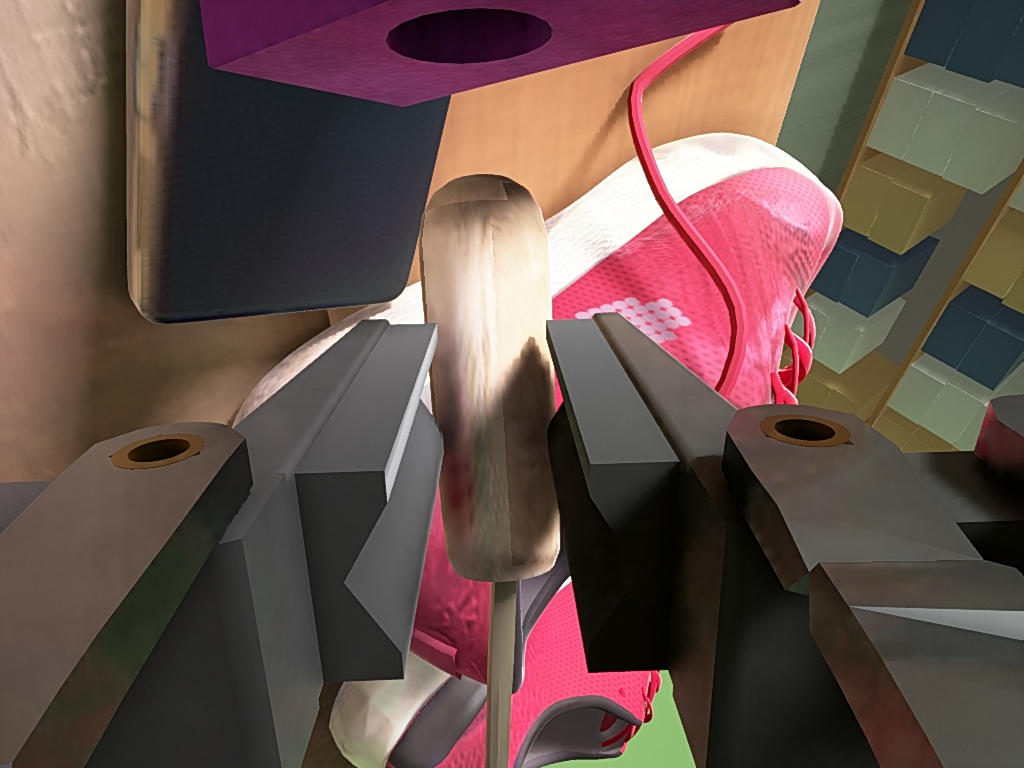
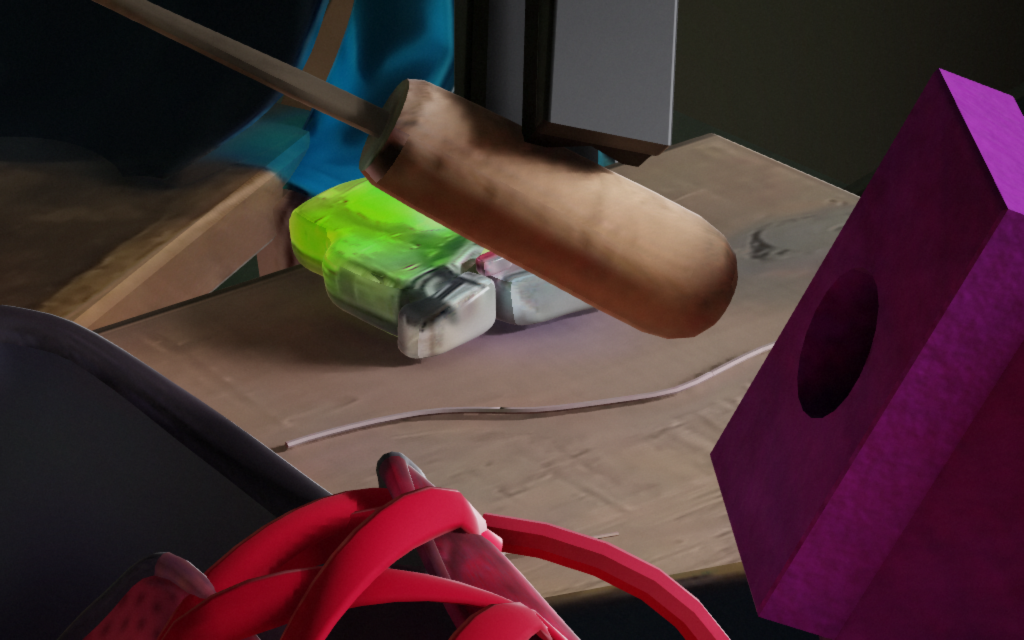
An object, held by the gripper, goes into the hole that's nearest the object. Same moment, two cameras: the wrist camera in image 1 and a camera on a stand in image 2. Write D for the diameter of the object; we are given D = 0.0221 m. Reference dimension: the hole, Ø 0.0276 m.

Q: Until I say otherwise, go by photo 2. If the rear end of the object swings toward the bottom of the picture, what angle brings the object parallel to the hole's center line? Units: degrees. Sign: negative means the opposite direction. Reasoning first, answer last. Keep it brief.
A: Leading end at [723, 301]
50 mm back along its center line: [473, 171]
If it were straight, that would be at [463, 211]
The difference has a component of 41.0 px toward the top of the picture
At about 5.93 px/mm, that's 41.0 / 5.93 = 6.9 mm
Its rear end leans asin(6.9 / 50) = 8° that way, so its leading end points toward the bottom of the picture
Answer: 8
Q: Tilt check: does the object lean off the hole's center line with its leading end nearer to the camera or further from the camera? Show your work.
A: If it were straight, the object would be seen about 68° from end-on
It's seen about 72° from end-on
Its rear end leans 72 - 68 = 4° further from the camera, so its leading end points nearer to the camera
Answer: nearer
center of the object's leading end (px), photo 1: [479, 179]
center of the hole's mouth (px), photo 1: [469, 39]
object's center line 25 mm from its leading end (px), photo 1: [488, 324]
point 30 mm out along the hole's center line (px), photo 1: [482, 222]
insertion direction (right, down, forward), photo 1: [-0.06, -0.98, -0.18]
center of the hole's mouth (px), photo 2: [837, 342]
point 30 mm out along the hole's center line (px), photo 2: [686, 290]
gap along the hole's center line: 22.7 mm
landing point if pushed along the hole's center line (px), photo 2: [837, 340]
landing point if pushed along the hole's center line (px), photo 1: [469, 38]
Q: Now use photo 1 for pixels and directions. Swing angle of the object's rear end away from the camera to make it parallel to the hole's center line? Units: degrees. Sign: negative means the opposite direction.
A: 9
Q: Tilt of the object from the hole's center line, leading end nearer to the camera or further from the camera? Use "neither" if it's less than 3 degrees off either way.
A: further
